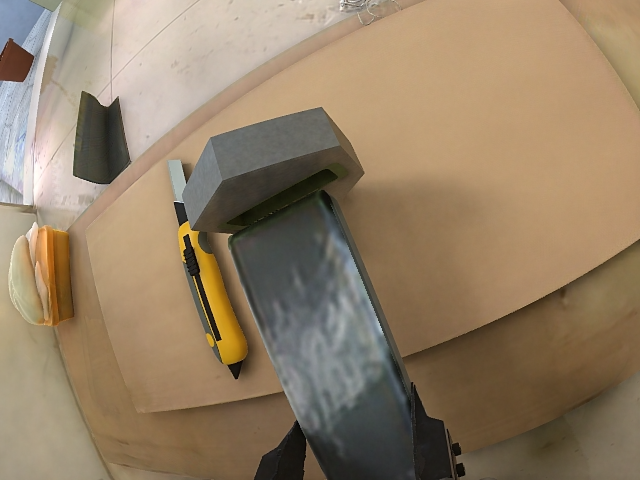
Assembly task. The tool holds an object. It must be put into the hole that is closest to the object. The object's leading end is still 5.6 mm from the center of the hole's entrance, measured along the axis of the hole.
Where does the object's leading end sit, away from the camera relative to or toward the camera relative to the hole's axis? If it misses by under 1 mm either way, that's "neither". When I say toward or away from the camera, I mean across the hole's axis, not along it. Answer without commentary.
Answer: Away
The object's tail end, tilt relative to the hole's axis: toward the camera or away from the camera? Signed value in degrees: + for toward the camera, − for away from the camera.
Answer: 0
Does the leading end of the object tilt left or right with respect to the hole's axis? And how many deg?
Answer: 0°
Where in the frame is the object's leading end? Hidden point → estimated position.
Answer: [278, 215]
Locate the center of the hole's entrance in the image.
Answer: [281, 200]
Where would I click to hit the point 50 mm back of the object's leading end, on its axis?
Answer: [314, 308]
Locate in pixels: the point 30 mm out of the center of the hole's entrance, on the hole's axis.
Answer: [302, 256]
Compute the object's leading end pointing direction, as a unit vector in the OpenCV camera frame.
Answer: [-0.37, -0.92, 0.16]
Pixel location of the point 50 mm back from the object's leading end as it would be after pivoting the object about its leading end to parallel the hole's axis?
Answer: [314, 309]
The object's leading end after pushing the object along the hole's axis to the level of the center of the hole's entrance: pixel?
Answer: [274, 205]
